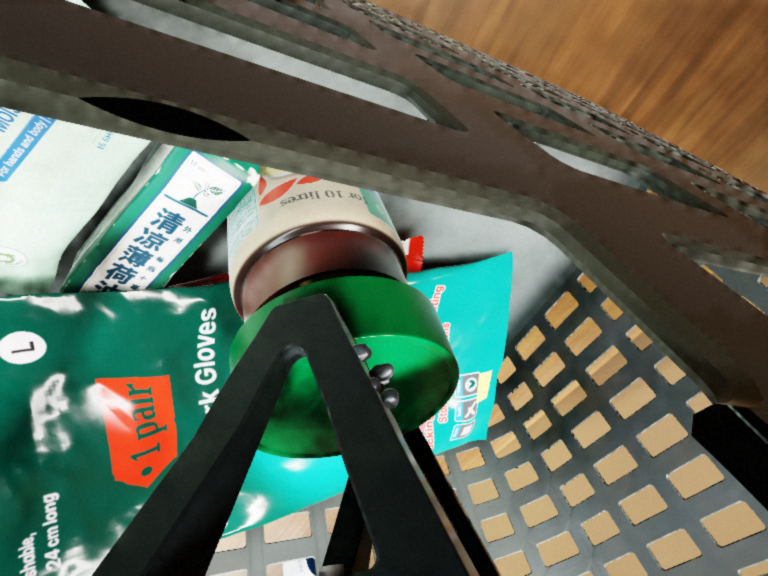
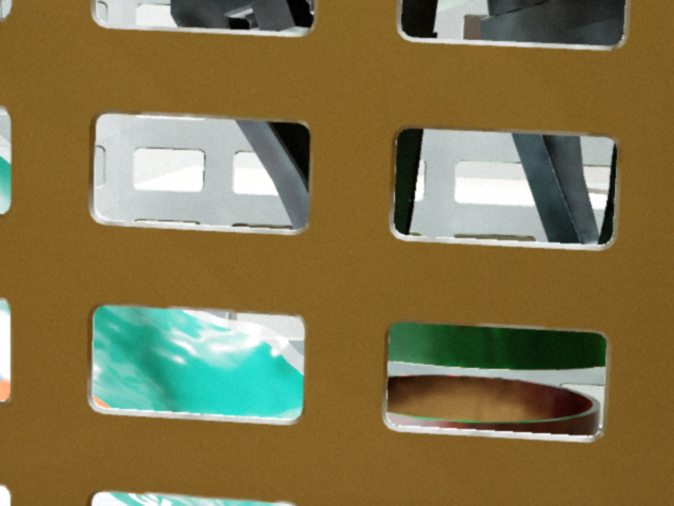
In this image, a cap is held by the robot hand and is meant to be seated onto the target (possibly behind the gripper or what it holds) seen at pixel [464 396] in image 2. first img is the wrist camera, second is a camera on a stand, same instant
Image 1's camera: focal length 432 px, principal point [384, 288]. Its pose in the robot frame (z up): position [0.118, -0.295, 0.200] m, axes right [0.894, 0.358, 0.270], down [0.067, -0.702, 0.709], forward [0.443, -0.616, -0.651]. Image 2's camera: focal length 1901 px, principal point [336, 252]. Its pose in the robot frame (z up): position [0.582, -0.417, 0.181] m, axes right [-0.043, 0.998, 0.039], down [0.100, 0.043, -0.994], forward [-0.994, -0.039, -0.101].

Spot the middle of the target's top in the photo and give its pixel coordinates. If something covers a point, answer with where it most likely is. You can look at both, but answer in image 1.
[335, 331]
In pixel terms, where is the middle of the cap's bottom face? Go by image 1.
[339, 350]
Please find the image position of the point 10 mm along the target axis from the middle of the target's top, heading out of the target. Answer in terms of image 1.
[341, 354]
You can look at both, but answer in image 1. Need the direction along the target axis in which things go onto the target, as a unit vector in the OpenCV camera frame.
[-0.27, -0.71, 0.65]
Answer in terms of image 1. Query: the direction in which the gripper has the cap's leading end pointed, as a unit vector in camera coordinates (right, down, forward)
[-0.25, -0.71, 0.66]
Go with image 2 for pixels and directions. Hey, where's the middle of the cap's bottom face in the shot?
[480, 348]
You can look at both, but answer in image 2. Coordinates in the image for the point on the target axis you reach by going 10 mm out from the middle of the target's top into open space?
[466, 351]
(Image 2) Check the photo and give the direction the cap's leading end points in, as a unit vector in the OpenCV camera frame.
[-0.03, 1.00, 0.08]
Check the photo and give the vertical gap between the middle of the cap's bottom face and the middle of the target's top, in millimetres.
11 mm
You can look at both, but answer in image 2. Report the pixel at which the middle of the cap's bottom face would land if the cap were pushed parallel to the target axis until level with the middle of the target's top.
[478, 396]
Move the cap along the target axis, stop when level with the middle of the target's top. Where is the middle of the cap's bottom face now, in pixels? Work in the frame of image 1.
[333, 325]
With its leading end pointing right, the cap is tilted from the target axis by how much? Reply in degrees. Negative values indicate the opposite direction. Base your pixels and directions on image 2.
0
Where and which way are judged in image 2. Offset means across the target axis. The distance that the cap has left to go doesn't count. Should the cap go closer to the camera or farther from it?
Closer
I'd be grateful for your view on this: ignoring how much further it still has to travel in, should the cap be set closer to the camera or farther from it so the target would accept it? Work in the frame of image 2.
closer
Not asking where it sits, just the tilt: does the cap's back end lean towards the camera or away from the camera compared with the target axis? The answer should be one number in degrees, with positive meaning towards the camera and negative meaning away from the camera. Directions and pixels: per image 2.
-1
